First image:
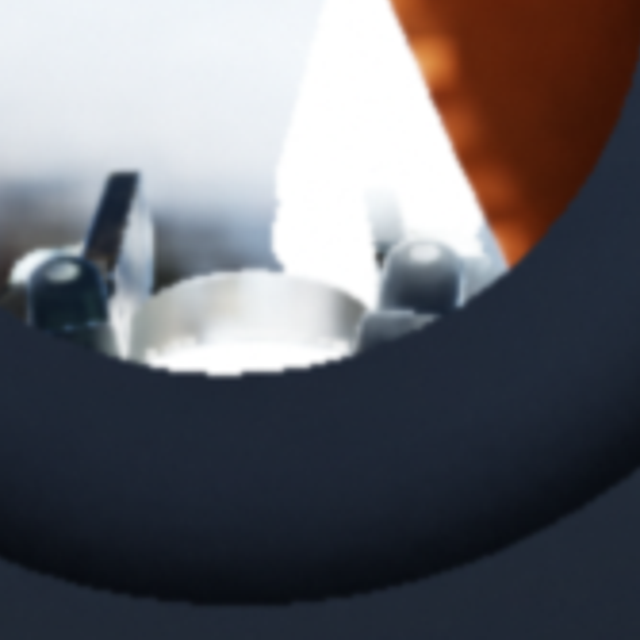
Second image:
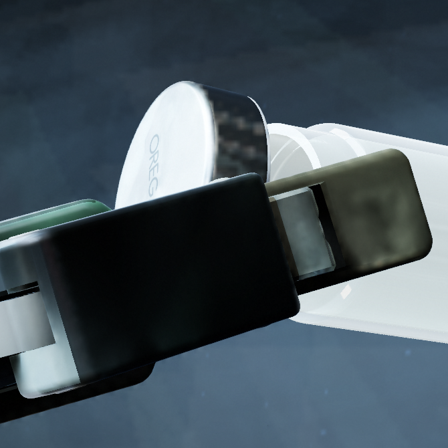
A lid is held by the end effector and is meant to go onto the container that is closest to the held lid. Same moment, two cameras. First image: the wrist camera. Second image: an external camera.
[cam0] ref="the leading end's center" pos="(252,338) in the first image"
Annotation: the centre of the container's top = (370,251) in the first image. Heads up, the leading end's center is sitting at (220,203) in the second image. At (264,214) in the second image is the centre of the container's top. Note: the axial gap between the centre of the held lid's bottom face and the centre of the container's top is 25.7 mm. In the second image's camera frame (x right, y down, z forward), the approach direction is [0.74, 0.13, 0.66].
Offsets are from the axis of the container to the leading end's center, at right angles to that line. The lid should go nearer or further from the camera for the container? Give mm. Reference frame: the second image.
Further, 17 mm.
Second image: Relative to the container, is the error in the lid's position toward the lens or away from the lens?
Toward the lens
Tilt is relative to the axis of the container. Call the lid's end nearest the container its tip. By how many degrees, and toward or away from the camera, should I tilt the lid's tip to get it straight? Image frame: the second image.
15 degrees, away from the camera.
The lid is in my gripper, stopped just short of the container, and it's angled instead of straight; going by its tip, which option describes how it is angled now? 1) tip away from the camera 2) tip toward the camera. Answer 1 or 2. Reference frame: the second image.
2
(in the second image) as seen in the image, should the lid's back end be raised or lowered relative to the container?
it should be lowered.
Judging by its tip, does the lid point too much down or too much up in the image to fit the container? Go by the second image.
down
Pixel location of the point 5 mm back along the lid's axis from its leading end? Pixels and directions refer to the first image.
(252,363)
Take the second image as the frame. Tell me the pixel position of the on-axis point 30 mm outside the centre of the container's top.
(150,195)
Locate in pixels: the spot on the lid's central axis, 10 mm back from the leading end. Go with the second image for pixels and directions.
(174,192)
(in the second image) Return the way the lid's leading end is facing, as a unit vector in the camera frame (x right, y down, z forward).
[0.87, 0.21, 0.45]
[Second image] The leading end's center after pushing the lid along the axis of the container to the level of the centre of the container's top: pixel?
(318,219)
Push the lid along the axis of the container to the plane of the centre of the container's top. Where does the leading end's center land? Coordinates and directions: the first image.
(282,230)
